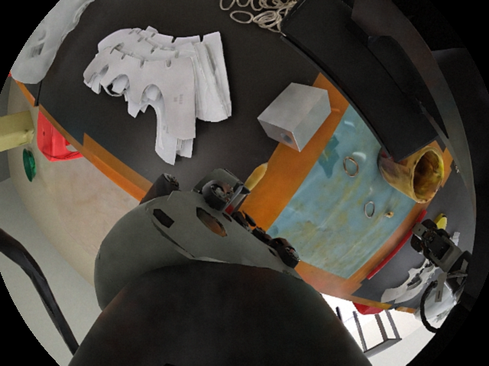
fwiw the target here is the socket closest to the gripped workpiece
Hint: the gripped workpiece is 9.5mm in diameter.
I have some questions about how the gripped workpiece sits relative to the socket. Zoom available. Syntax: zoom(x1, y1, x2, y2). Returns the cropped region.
zoom(240, 120, 340, 220)
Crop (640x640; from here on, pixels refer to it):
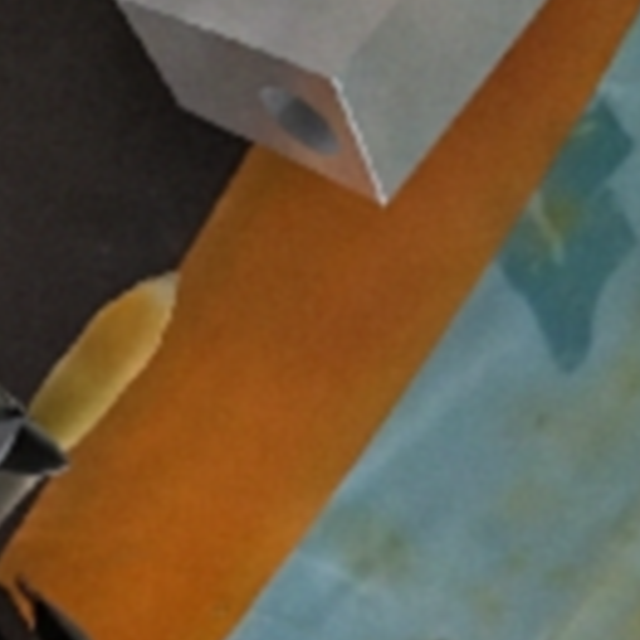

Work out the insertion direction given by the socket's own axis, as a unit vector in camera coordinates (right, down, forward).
[0.65, -0.76, 0.04]

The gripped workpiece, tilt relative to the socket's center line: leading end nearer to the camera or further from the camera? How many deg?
Further, 4°

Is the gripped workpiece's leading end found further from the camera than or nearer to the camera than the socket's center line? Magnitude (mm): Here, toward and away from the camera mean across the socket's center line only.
Further, 7.1 mm

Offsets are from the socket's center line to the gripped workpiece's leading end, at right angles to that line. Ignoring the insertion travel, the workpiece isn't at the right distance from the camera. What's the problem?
It's too far from the camera.

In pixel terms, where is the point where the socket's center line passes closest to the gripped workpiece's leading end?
(181, 261)

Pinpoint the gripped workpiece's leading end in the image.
(176, 272)

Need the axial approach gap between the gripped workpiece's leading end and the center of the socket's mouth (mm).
26.4 mm

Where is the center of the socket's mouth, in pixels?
(300, 121)

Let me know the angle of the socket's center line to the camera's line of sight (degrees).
68°

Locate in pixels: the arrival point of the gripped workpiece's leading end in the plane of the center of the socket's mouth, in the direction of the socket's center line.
(291, 137)

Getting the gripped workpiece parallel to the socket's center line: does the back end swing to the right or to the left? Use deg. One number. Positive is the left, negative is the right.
+1

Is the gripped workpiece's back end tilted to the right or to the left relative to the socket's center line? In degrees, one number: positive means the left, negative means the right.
-1

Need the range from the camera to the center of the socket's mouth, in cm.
16.1 cm

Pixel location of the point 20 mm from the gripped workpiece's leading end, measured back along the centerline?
(86, 381)
